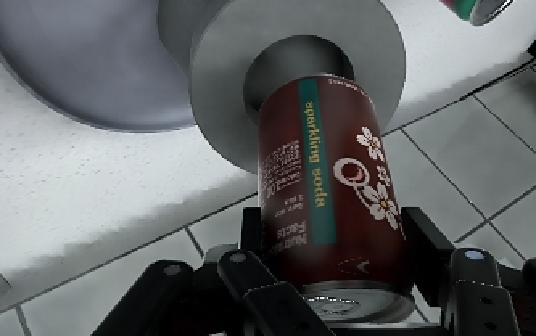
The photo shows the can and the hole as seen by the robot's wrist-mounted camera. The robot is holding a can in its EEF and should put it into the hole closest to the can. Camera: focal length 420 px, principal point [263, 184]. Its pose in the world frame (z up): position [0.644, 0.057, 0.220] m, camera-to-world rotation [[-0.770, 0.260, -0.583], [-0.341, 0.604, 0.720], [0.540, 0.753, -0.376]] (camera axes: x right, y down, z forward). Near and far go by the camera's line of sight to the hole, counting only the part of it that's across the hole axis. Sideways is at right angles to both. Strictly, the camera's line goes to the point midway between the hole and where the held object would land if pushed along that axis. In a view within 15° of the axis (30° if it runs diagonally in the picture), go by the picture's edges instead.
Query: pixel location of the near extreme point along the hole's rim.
[277, 41]
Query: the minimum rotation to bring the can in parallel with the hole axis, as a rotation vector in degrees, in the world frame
[15, 0, -10]
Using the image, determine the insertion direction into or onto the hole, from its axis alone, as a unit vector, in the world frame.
[-0.53, 0.24, -0.81]
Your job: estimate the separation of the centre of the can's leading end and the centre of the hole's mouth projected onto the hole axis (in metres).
0.0135 m
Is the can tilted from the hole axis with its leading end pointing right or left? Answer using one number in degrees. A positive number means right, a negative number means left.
12
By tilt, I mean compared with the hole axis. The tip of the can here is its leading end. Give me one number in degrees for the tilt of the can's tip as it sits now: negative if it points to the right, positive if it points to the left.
-12°
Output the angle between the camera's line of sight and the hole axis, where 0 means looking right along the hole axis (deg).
28 deg
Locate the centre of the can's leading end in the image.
[314, 108]
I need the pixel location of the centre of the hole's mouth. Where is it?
[299, 91]
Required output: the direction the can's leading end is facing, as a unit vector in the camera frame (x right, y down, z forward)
[-0.01, -0.82, 0.58]
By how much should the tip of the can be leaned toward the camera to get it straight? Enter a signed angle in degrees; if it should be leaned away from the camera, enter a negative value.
-13°
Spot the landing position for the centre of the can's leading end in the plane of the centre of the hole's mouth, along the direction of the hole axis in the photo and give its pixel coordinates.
[308, 97]
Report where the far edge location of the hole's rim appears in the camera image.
[317, 135]
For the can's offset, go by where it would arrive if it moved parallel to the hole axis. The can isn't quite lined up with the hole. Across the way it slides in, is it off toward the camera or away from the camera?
away
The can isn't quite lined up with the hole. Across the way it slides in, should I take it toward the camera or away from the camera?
toward
